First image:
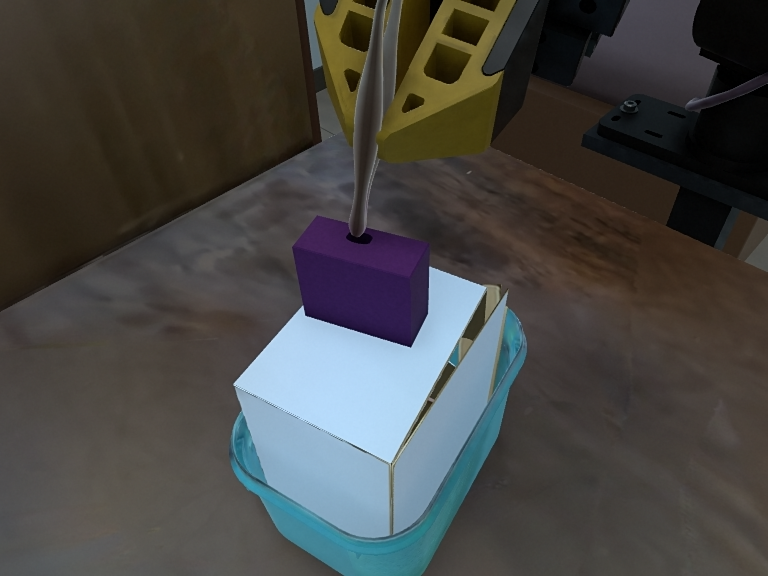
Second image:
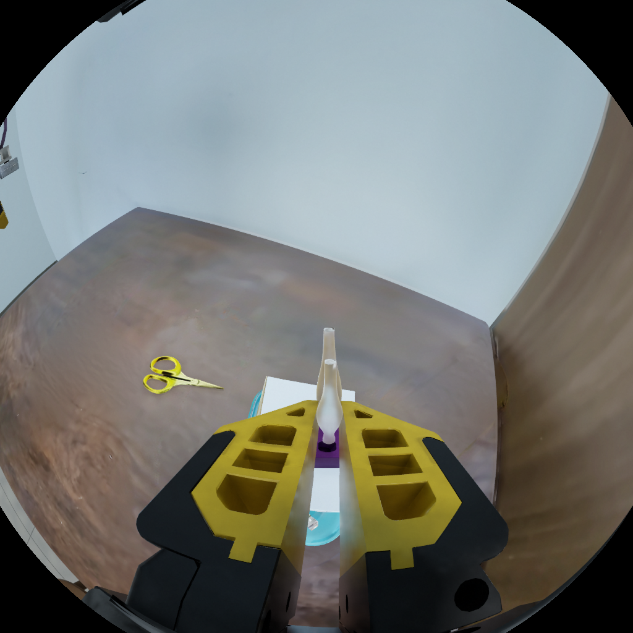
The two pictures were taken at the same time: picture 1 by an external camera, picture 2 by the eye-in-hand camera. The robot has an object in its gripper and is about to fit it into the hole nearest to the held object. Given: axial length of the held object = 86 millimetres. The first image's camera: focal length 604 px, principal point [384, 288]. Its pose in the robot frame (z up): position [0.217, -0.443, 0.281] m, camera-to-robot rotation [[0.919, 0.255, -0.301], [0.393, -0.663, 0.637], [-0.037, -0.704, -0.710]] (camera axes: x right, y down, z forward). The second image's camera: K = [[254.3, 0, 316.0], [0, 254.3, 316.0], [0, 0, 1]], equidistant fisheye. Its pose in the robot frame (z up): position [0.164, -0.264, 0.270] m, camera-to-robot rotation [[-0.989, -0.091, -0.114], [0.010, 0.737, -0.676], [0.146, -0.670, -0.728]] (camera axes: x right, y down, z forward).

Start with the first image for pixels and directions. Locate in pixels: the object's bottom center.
[355, 234]

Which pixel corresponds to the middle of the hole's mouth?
[359, 237]

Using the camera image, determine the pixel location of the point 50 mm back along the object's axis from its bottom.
[373, 112]

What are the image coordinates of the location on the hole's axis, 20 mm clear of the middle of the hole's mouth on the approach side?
[355, 192]

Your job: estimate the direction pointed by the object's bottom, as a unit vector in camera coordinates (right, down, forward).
[-0.14, 0.65, 0.75]

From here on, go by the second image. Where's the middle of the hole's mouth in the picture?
[327, 446]

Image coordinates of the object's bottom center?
[328, 441]

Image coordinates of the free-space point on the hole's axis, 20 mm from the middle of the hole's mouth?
[335, 436]

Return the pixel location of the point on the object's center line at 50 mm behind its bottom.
[329, 406]

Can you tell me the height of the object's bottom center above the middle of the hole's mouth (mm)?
2.8 mm

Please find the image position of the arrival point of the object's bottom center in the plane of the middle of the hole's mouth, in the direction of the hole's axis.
[327, 443]

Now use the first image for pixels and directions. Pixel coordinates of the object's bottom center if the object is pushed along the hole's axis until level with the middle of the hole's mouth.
[356, 240]

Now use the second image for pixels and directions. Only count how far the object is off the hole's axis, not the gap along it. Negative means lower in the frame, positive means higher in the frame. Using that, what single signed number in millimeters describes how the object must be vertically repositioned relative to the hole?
-1.7 mm

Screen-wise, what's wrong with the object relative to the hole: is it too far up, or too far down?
It's too far up on the screen.

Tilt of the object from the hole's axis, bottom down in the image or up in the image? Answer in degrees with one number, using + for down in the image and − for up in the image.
-1

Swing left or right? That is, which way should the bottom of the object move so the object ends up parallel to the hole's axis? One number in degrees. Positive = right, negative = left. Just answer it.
-11

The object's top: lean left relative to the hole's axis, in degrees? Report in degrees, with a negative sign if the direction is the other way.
11
